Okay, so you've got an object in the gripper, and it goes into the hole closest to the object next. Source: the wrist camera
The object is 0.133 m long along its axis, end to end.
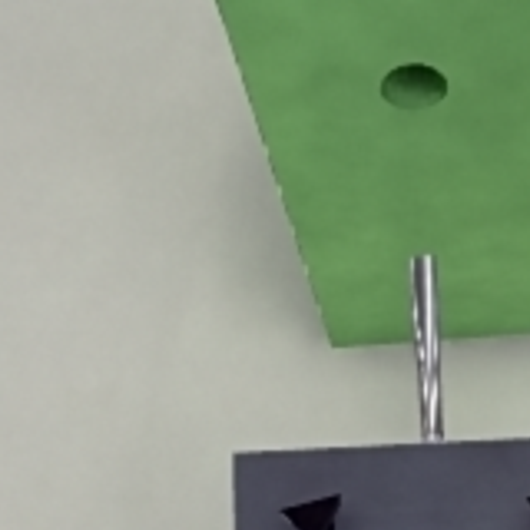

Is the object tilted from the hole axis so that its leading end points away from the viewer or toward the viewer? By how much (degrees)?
toward, 20°
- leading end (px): [422, 256]
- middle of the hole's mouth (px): [414, 88]
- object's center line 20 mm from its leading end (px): [431, 418]
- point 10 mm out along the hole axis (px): [418, 160]
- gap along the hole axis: 23.3 mm
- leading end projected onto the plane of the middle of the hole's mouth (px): [412, 86]
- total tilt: 20°
